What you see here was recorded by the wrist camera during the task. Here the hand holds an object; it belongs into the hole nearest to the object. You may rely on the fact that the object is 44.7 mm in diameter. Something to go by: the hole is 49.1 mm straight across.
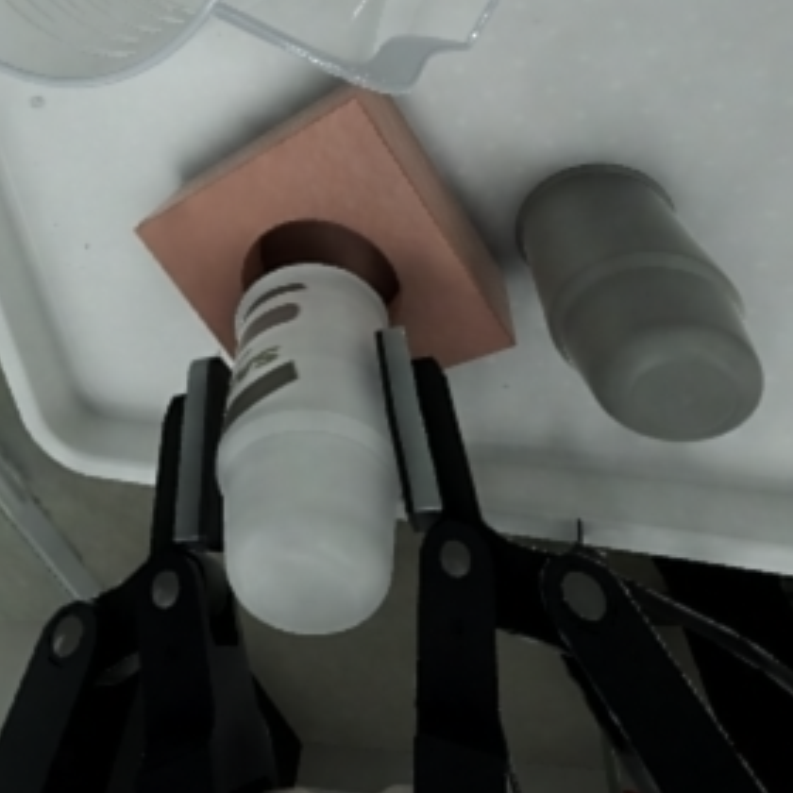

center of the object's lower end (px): [311, 325]
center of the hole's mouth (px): [318, 292]
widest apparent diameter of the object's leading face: 149 px
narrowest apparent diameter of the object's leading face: 120 px
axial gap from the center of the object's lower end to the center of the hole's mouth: 7 mm
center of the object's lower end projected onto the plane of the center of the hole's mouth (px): [316, 311]
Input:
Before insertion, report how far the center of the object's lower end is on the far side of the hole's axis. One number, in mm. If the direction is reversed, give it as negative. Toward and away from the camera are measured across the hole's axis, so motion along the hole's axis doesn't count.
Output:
7
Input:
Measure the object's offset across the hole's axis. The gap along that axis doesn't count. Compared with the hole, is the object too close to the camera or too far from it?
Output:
Too far
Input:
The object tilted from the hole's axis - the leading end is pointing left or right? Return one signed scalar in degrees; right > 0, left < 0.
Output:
-12
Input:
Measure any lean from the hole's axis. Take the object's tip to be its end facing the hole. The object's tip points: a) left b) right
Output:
a
